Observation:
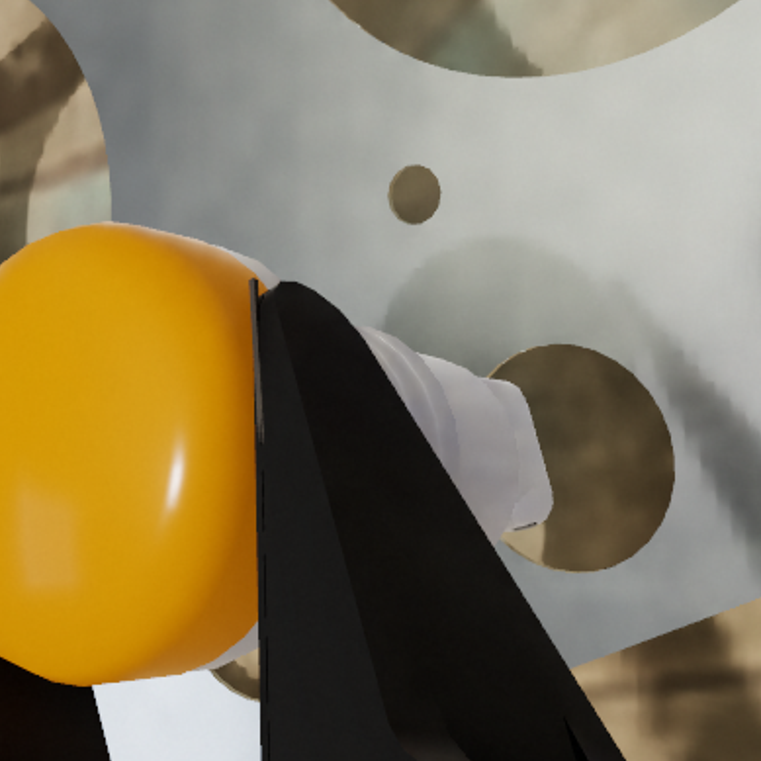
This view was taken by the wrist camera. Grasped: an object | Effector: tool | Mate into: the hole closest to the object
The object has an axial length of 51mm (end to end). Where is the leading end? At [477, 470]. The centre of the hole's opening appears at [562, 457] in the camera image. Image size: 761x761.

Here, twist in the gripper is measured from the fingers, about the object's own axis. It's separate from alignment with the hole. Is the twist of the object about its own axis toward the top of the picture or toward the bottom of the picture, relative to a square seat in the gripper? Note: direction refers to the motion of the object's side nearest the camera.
Down

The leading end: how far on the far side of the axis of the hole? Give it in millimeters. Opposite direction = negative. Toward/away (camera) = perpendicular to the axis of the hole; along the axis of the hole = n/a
+0.2

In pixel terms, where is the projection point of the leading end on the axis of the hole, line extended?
[480, 475]

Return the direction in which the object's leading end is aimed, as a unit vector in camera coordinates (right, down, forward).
[0.65, 0.19, 0.74]

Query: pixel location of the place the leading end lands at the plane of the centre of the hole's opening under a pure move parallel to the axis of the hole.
[560, 453]

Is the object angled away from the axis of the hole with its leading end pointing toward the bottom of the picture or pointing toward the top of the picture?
Down

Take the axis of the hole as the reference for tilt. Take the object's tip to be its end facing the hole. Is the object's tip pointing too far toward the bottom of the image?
Yes

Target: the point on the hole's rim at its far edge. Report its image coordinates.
[464, 478]

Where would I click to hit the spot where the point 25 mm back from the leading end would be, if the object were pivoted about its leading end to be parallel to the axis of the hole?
[315, 505]

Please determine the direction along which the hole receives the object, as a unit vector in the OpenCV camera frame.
[0.60, 0.08, 0.79]

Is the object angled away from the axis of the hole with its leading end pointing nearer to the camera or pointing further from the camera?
Nearer

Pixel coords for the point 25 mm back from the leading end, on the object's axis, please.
[298, 458]

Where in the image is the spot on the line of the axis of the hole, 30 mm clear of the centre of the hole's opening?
[405, 491]

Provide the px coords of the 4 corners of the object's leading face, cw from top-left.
[397, 429], [529, 381], [567, 516], [427, 557]
